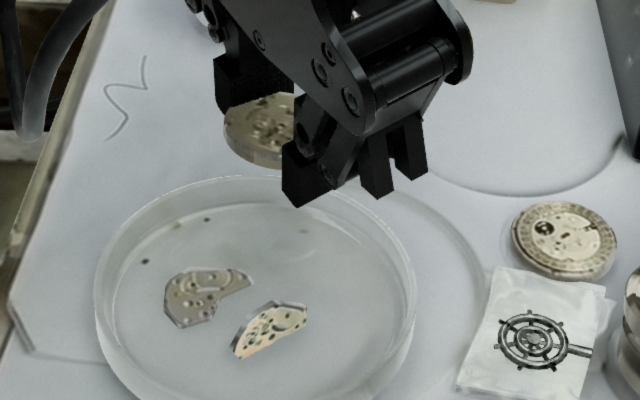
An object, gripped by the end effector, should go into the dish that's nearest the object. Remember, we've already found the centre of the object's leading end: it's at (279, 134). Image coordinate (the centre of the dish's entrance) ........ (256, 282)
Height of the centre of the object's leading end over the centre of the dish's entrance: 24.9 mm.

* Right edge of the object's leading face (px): (334, 139)
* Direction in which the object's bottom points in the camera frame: [-0.13, 0.75, 0.65]
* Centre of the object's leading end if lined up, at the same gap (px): (258, 206)
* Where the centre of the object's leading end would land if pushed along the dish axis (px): (276, 209)
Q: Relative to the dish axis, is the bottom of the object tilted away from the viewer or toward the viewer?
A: Toward
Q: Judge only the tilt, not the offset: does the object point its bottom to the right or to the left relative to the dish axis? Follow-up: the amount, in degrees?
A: Left, 5°
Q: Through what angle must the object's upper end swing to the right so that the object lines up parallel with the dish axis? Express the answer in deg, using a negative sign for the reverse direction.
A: -5
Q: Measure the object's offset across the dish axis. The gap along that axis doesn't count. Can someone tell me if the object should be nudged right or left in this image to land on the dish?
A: It should be nudged left.
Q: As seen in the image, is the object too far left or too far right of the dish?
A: Too far right
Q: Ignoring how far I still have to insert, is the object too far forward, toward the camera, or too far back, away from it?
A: It's too far back.
